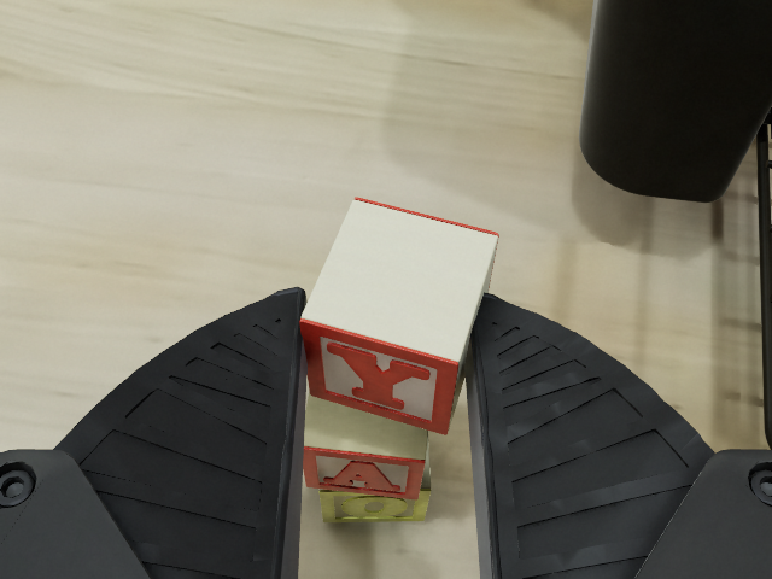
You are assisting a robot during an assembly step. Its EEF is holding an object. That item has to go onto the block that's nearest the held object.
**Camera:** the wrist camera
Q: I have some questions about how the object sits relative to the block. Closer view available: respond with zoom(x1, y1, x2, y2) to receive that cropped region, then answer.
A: zoom(180, 200, 520, 540)
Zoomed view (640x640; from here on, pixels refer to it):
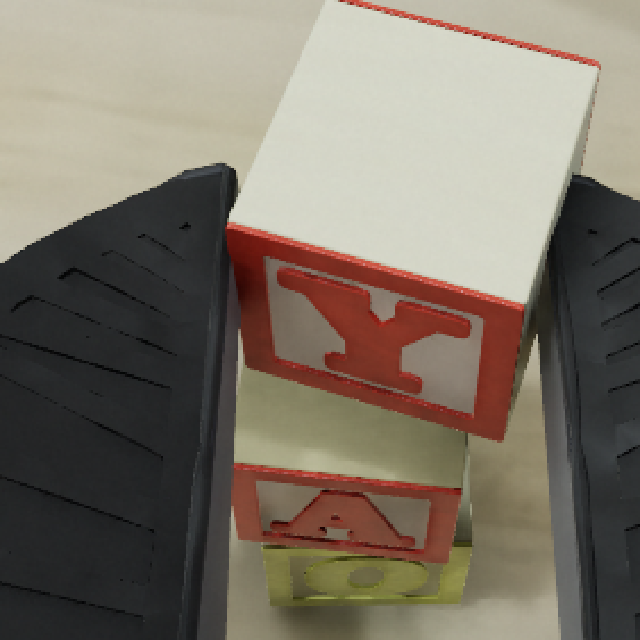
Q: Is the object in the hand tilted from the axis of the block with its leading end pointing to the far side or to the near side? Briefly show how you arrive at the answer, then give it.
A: Leading end at [413, 289]
20 mm back along its center line: [417, 191]
If it were straight, that would be at [421, 202]
The difference has a component of 10.5 px to the far side
At about 8.59 px/mm, that's 10.5 / 8.59 = 1.2 mm
Its tail end leans asin(1.2 / 20) = 3° that way, so its leading end points to the near side
Answer: near side
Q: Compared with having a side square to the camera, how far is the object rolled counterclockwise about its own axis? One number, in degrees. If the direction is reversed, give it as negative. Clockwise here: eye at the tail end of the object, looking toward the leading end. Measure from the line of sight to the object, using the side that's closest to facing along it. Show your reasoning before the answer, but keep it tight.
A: Across its leading end, its midline runs from [291, 254] to [539, 324]
Square to the camera, that would run from [283, 283] to [543, 294]
So it's rolled about 15° clockwise
Answer: -15
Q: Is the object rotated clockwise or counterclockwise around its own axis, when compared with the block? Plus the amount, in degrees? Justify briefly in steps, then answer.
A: Across its leading end, its midline runs from [291, 254] to [539, 324]
Matched to the block, that would run from [284, 276] to [543, 302]
So it's rolled about 11° clockwise
Answer: clockwise, 11 degrees
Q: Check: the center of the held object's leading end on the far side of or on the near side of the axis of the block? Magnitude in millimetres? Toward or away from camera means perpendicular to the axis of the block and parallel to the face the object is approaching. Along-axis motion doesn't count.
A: near side, 1.4 mm
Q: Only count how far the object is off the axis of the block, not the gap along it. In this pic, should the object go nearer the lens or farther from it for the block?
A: Farther
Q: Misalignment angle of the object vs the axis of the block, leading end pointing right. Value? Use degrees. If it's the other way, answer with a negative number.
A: +1
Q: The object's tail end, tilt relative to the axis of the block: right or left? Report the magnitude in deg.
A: left, 1 degree
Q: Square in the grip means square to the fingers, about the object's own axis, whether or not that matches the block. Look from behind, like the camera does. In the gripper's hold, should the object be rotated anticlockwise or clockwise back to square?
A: It should be rotated anticlockwise by 18 degrees.
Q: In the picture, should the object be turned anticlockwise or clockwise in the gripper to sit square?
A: anticlockwise
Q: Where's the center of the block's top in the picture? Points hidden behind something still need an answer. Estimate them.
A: [357, 367]
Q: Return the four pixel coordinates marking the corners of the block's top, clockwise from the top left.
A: [260, 248], [483, 273], [463, 496], [222, 468]
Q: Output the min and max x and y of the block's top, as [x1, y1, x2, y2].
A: [222, 248, 483, 496]
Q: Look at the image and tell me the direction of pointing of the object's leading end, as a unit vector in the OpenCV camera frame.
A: [-0.01, 0.56, 0.83]
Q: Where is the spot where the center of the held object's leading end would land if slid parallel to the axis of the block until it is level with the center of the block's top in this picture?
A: [405, 380]
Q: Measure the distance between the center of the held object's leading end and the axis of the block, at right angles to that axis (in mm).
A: 6.3 mm
